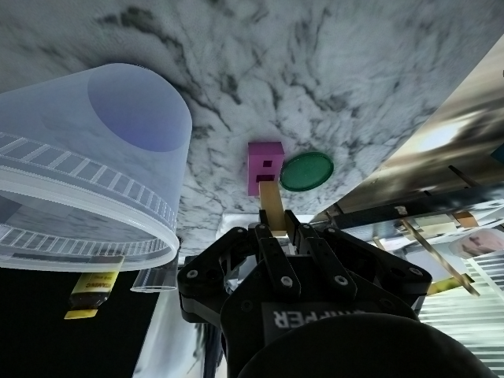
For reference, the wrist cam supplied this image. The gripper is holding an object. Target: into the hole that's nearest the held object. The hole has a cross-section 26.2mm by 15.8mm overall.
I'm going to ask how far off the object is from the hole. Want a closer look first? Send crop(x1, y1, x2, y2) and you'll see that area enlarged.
crop(220, 170, 320, 270)
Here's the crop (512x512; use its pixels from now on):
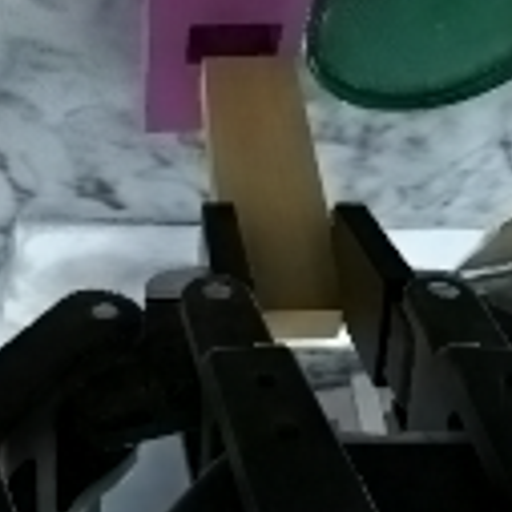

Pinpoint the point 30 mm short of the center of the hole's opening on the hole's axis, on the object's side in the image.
(248, 130)

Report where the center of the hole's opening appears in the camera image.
(233, 43)

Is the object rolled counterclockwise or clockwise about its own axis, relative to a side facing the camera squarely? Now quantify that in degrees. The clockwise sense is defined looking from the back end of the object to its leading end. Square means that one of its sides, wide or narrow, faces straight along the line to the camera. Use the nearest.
Clockwise, 11°

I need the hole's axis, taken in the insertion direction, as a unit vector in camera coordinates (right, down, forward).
[-0.07, -0.78, 0.62]

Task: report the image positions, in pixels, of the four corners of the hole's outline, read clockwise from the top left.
(188, 25), (283, 22), (275, 60), (185, 63)

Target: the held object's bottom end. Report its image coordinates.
(245, 73)

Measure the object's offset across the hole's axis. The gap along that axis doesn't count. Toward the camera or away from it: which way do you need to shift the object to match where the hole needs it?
Toward

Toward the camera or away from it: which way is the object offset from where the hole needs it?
Away

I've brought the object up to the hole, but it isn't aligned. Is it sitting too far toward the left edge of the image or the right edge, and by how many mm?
The right edge, 1.9 mm

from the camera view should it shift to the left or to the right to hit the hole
to the left

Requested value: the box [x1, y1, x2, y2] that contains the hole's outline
[185, 22, 283, 63]

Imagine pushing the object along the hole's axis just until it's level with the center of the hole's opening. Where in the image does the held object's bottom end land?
(242, 51)

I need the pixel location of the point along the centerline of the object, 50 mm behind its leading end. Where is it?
(270, 228)
